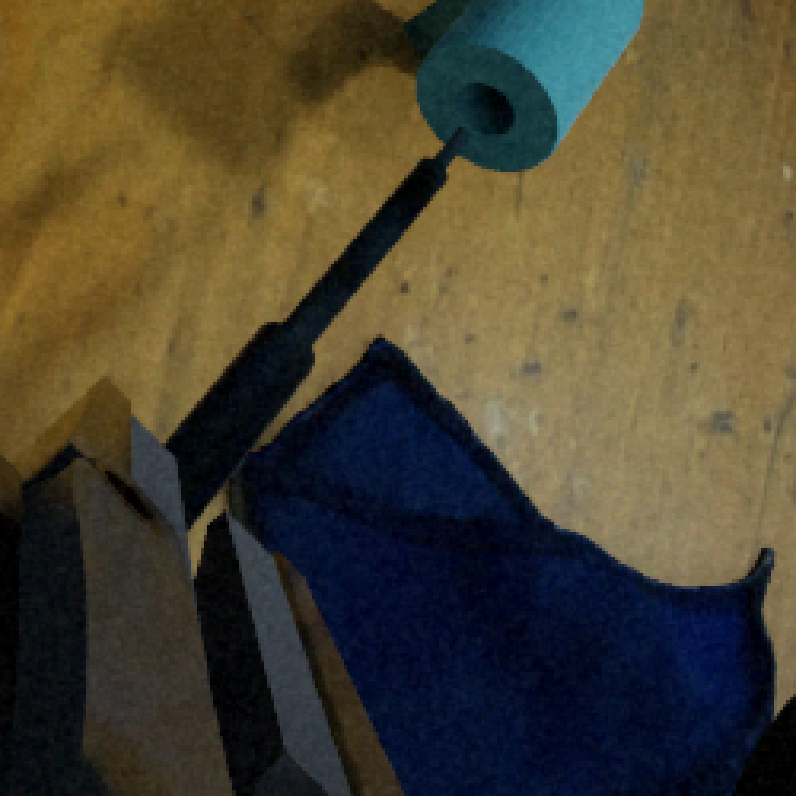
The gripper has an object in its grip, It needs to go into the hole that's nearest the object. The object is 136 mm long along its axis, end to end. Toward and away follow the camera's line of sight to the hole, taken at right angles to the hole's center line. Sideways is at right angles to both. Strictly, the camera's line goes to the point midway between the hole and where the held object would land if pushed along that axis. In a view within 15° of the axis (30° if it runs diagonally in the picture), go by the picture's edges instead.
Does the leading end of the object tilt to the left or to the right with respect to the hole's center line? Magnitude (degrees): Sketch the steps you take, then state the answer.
Leading end at (463, 134)
50 mm back along its center line: (275, 369)
If it were straight, that would be at (282, 371)
The difference has a component of 6.8 px to the left
At about 8.23 px/mm, that's 6.8 / 8.23 = 0.8 mm
Its rear end leans asin(0.8 / 50) = 1° that way, so its leading end points to the right
=> right, 1°
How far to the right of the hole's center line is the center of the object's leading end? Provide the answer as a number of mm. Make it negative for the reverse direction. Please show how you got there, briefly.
Leading end at (463, 134), hole at (485, 109)
Gap along the axis ≈ 6.5 mm
Pushed straight in, it lands at (483, 108)
Its miss has a component of 1.9 px to the left
Scale that way ≈ 6.86 px/mm
Offset = 1.9 / 6.86 = 0.3 mm
=> -0.3
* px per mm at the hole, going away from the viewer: 4.8
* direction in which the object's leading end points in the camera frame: [0.53, -0.58, 0.62]
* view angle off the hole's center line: 45°
